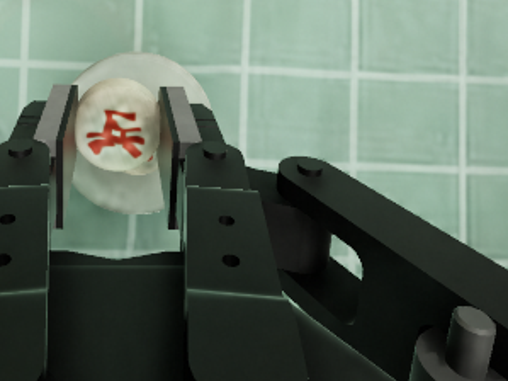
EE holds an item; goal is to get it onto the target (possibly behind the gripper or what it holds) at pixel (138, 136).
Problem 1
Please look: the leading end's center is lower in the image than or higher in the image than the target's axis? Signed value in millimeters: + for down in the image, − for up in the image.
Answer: -8.5
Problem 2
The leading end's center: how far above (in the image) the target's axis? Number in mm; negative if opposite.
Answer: 8.5
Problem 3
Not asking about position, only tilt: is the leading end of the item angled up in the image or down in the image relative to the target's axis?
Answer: Up
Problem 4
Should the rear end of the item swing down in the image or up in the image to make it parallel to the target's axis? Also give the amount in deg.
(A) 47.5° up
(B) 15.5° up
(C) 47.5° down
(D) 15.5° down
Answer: B
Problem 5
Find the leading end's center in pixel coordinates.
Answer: [117, 117]
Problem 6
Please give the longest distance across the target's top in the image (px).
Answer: 77 px
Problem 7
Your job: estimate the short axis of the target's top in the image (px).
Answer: 75 px
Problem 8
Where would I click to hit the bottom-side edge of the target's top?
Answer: [138, 176]
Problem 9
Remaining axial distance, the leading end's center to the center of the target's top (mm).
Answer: Hard to tell from nearly end-on: about 12 to 31 mm. A side view would settle it.
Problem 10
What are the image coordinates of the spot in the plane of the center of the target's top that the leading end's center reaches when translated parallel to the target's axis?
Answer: [118, 110]
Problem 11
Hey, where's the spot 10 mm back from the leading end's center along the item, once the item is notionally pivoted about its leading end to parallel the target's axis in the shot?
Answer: [117, 121]
